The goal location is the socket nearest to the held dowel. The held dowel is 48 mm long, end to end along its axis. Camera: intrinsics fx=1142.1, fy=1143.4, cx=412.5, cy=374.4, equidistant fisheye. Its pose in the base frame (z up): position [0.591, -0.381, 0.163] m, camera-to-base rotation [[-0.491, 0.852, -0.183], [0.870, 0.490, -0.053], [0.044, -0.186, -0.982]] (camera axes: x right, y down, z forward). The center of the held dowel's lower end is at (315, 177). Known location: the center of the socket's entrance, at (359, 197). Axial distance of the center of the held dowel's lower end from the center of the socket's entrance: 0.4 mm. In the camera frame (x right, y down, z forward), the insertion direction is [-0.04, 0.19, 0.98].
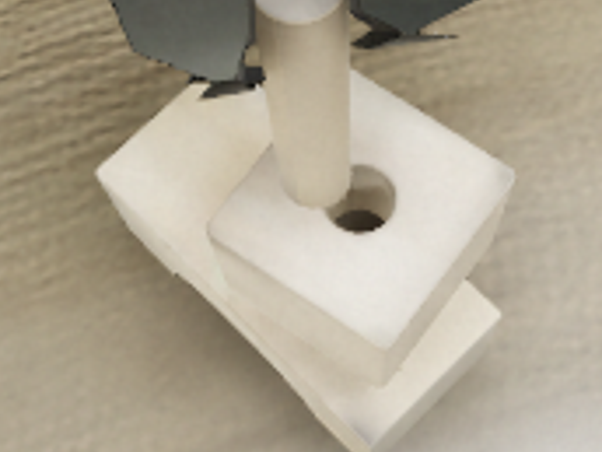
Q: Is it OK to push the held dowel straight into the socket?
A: Not yet. Swing the held dowel's upper end 2 degrees towards the camera, pivoting on its leading end. Shift the held dowel 5.5 mm right and 3.1 mm towards the camera. Then slide it straight in.

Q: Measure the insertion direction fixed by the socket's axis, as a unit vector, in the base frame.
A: [0.00, 0.00, -1.00]

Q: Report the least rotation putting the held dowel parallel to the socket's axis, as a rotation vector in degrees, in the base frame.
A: [-1, 2, 0]

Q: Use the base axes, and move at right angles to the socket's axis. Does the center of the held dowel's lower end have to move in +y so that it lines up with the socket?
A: Yes
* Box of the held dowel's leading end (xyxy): [280, 144, 351, 210]
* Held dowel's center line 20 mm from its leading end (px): (309, 109)
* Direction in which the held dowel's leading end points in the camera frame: [-0.04, 0.22, 0.97]
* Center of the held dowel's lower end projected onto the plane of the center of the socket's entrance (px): (315, 178)
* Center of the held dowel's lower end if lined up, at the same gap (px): (359, 196)
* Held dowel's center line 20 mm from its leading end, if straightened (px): (309, 115)
